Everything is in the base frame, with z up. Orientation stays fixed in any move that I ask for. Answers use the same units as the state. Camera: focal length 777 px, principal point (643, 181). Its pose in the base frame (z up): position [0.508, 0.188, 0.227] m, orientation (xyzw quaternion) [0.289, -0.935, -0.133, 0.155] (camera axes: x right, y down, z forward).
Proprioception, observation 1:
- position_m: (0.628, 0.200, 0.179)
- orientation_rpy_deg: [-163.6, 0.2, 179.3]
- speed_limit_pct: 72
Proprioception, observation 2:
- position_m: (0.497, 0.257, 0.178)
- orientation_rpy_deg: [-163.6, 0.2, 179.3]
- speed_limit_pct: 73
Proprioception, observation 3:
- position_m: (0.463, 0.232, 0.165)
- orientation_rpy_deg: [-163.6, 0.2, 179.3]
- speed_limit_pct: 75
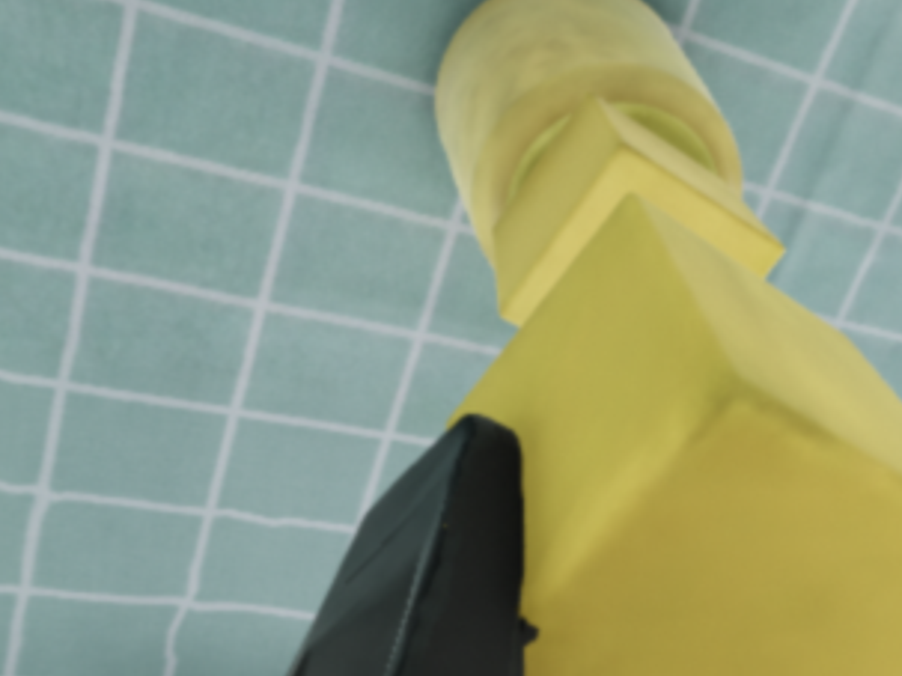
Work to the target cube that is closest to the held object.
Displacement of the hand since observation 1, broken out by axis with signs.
(-0.165, 0.032, -0.014)
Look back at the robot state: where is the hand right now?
(0.463, 0.232, 0.165)
